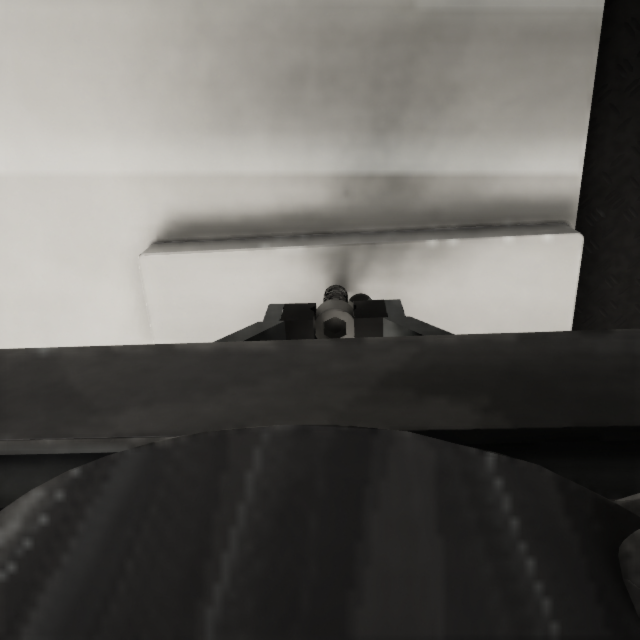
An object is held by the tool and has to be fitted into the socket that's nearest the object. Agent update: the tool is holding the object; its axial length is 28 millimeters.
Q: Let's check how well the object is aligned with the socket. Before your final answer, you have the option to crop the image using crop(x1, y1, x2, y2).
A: crop(260, 240, 400, 380)
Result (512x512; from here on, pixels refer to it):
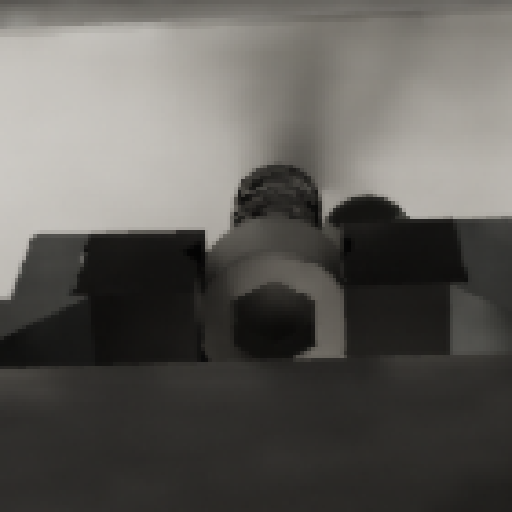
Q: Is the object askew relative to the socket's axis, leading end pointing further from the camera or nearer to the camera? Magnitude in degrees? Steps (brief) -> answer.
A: If it were straight, the object would be seen about 20° from end-on
It's seen about 20° from end-on
Its back end leans 20 - 20 = 0°
Answer: 0°
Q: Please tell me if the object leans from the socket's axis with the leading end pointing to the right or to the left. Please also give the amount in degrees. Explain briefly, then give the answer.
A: Leading end at (277, 203)
20 mm back along its center line: (274, 284)
If it were straight, that would be at (278, 282)
The difference has a component of 4.0 px to the left
At about 11.73 px/mm, that's 4.0 / 11.73 = 0.3 mm
Its back end leans asin(0.3 / 20) = 1° that way, so its leading end points to the right
Answer: Right, 1°
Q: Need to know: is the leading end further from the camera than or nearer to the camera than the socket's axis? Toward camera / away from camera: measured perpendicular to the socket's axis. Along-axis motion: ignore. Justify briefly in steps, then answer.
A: Leading end at (277, 203), socket at (367, 240)
Gap along the axis ≈ 2.1 mm
Pushed straight in, it lands at (276, 195)
Its miss has a component of 51.9 px nearer to the camera
Scale that way ≈ 9.76 px/mm
Offset = 51.9 / 9.76 = 5.3 mm
Answer: Nearer
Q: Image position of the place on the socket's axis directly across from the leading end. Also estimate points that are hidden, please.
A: (368, 248)
